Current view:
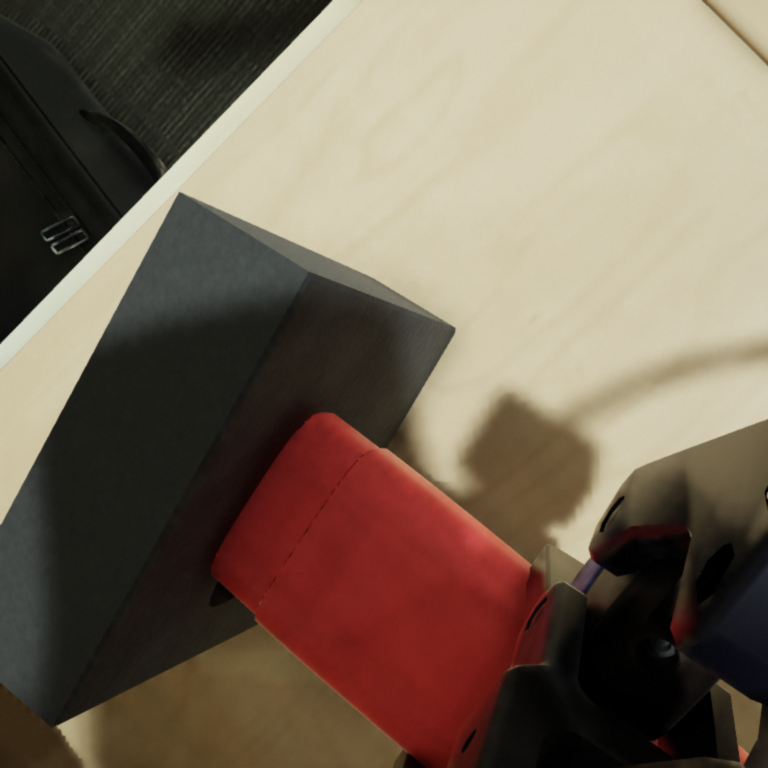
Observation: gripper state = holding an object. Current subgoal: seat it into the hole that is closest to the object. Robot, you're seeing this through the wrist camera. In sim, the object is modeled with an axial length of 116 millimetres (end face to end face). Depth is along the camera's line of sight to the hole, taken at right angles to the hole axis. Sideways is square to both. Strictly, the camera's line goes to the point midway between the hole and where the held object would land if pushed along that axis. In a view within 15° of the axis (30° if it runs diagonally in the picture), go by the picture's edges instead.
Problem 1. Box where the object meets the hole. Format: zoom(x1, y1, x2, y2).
zoom(160, 250, 630, 720)
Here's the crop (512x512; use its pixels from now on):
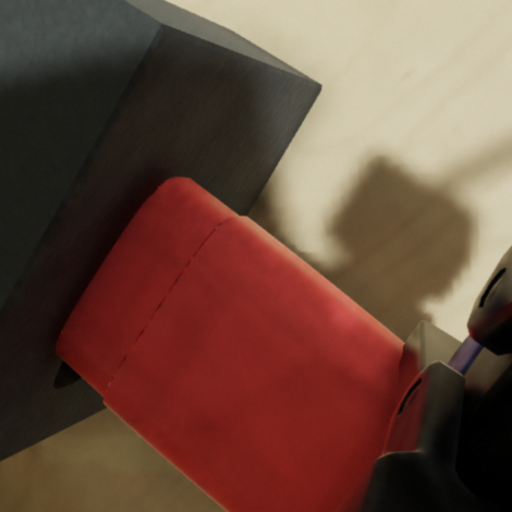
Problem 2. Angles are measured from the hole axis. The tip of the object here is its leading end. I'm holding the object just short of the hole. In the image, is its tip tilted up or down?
Up
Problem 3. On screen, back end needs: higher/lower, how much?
Higher, 4°
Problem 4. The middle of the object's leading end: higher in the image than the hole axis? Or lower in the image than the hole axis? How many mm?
higher, 5.9 mm
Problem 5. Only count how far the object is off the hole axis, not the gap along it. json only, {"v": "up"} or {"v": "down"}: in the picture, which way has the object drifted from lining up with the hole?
{"v": "up"}
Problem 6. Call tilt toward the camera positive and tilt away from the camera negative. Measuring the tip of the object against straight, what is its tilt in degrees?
-2°
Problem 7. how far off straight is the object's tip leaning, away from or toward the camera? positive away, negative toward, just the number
+2°
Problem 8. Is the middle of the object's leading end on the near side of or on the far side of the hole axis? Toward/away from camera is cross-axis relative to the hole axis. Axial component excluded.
near side
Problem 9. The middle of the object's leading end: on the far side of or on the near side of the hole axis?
near side
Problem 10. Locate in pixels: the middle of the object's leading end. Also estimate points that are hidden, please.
[122, 264]
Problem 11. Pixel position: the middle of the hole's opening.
[117, 298]
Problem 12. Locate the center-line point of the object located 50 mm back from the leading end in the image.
[334, 442]
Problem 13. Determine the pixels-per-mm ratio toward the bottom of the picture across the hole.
5.0
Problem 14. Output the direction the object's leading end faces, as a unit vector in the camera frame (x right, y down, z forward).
[-0.76, -0.57, 0.33]
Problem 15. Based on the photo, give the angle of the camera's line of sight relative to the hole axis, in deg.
73 degrees
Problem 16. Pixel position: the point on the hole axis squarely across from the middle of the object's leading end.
[127, 306]
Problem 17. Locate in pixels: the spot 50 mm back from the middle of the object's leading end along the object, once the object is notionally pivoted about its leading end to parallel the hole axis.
[347, 424]
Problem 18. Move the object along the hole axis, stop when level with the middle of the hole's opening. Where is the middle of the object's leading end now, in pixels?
[111, 256]
